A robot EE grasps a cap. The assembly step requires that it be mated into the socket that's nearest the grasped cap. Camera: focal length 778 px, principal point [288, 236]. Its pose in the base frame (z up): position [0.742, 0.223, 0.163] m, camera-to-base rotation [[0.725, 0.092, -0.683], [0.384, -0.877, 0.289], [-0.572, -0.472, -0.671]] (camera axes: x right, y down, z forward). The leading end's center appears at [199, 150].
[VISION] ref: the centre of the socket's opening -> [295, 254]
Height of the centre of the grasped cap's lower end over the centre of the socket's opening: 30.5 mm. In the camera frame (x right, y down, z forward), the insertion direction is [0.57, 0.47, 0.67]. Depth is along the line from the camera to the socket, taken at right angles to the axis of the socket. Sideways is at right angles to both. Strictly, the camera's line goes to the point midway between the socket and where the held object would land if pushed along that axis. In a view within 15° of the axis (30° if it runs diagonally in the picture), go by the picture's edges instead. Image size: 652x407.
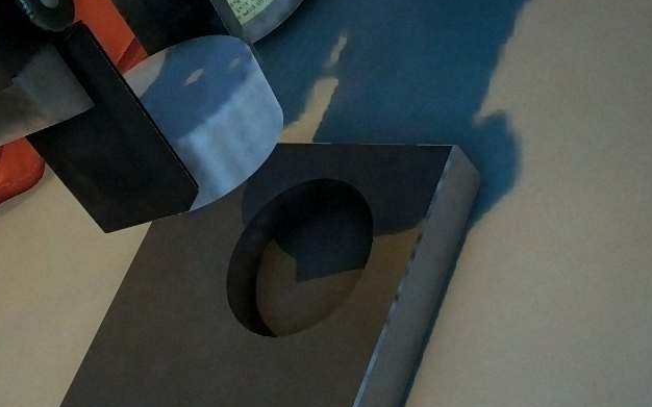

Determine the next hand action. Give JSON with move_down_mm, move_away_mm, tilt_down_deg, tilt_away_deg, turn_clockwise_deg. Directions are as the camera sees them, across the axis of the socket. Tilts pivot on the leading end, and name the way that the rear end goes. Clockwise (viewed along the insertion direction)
{"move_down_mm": 4.2, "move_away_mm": -11.6, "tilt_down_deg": 15, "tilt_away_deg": -1, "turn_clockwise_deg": 0}
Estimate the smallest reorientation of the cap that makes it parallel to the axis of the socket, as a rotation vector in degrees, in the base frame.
[14, -5, 0]
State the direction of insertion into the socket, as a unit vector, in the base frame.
[0.00, 0.00, -1.00]
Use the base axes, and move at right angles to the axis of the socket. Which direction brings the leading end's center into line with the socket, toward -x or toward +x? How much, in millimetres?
9.1 mm +x
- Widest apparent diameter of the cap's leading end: 184 px
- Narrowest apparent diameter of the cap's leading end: 94 px
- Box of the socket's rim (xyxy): [226, 178, 373, 336]
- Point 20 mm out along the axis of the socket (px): [242, 211]
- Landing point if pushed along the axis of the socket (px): [281, 219]
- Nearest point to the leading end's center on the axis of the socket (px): [211, 185]
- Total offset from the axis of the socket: 12.4 mm
